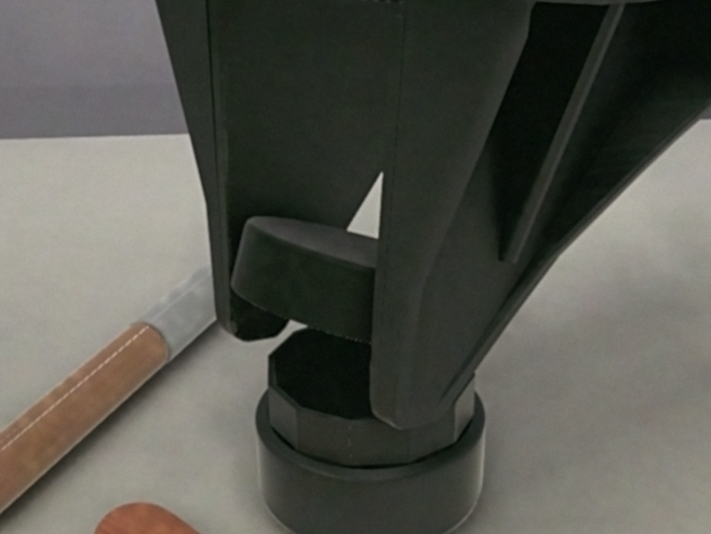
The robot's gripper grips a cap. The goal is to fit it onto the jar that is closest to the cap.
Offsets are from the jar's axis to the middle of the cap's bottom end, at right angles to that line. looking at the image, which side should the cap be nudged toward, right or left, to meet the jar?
right

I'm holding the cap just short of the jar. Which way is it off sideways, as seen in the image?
Left.

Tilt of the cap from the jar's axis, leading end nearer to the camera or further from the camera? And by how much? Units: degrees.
Nearer, 18°

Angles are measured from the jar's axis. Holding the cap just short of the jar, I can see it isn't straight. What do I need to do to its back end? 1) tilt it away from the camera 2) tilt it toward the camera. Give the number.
2

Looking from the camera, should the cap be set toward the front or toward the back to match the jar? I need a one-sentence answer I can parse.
It should be set toward the front.

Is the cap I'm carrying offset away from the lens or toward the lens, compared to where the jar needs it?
It's offset away from the lens.

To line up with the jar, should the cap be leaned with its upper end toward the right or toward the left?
Its upper end should be leaned toward the left.

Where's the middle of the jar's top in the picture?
[369, 365]

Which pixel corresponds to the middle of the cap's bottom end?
[351, 314]

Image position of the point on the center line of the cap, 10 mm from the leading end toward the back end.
[364, 264]

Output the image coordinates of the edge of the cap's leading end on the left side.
[231, 283]

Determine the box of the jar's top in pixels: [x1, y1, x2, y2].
[266, 315, 473, 424]

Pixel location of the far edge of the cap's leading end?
[342, 291]

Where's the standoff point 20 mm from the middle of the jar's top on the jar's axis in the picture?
[369, 274]

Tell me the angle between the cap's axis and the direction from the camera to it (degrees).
79°

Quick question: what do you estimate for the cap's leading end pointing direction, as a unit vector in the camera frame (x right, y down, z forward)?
[-0.25, 0.95, 0.17]

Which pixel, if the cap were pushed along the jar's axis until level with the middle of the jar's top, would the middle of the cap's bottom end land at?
[352, 363]
